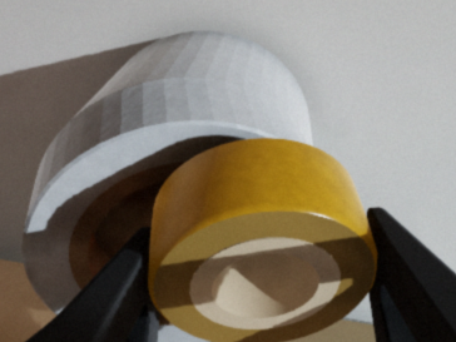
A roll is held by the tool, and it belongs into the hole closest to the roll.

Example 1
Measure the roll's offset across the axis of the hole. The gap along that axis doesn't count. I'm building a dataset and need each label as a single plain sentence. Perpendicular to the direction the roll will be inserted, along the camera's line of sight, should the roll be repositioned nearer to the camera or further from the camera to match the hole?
It should be repositioned further from the camera.
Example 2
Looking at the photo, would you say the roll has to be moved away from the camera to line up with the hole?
Yes
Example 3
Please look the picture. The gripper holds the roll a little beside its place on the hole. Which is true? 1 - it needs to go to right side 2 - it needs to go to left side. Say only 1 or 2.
2
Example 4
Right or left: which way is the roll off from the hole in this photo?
It's off to the right.
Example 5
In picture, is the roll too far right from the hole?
Yes
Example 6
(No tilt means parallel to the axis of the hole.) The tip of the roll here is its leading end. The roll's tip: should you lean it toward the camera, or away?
away
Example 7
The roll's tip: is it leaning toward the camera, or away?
toward
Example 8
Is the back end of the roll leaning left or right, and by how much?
Left, 6°
